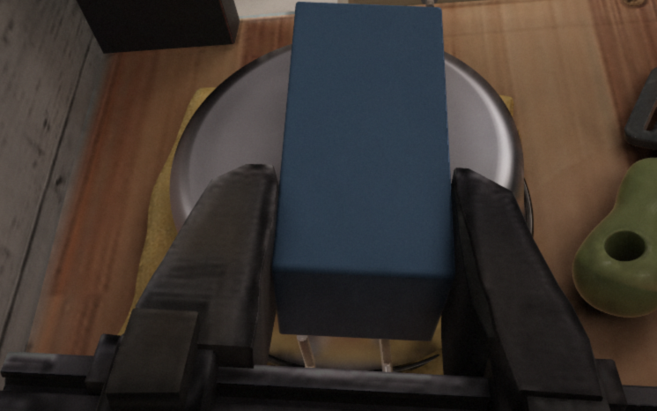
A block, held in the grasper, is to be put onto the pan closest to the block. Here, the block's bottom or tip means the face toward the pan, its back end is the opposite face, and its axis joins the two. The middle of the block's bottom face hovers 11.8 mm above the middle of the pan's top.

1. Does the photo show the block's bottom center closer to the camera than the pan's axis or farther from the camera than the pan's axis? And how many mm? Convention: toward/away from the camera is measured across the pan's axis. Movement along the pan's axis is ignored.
26 mm closer
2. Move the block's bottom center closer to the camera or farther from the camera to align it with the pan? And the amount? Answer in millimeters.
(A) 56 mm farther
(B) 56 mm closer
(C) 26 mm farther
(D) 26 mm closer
C
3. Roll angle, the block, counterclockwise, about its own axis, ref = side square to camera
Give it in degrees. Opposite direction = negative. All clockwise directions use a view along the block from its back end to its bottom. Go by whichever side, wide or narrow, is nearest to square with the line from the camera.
4
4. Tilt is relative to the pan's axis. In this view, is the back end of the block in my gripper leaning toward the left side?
No
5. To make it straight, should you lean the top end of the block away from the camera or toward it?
away
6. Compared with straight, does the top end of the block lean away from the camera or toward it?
toward
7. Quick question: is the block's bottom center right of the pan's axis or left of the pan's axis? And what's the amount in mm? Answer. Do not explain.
2 mm right
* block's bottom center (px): [358, 205]
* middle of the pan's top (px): [339, 148]
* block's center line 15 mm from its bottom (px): [362, 166]
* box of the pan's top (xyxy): [173, 31, 514, 299]
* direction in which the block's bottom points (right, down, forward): [-0.01, 0.52, 0.85]
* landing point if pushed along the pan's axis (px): [363, 234]
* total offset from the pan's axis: 26 mm
